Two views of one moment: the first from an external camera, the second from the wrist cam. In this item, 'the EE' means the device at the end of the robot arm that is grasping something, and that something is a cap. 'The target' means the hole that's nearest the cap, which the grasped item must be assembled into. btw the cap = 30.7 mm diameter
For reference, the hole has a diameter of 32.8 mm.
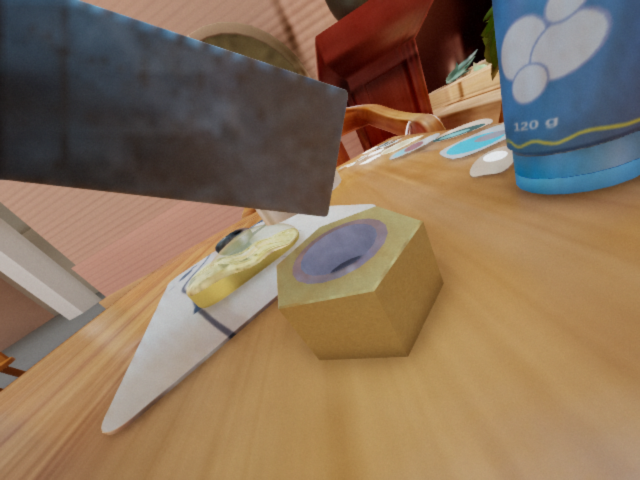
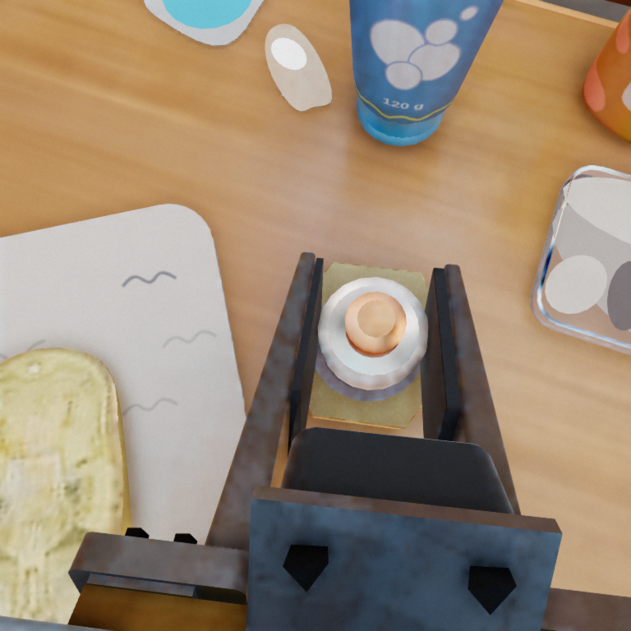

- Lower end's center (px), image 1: (302, 201)
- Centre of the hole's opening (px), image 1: (336, 246)
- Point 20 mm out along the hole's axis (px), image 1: (312, 203)
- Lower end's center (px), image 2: (370, 339)
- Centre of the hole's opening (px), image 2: (367, 342)
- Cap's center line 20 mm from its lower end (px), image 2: (373, 329)
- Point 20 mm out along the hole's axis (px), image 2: (371, 332)
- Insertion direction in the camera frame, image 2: [0.03, 0.20, 0.98]
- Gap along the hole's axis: 22.5 mm
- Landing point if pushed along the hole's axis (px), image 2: (366, 349)
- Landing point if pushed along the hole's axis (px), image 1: (330, 250)
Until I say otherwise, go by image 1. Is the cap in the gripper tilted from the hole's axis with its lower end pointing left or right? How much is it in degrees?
Right, 1°
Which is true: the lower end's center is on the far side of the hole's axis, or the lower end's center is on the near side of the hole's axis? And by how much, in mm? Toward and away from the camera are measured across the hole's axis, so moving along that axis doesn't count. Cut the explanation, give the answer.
0.0 mm
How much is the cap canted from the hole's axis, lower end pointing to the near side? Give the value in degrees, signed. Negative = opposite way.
1
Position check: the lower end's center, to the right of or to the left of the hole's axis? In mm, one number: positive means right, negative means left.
-2.7
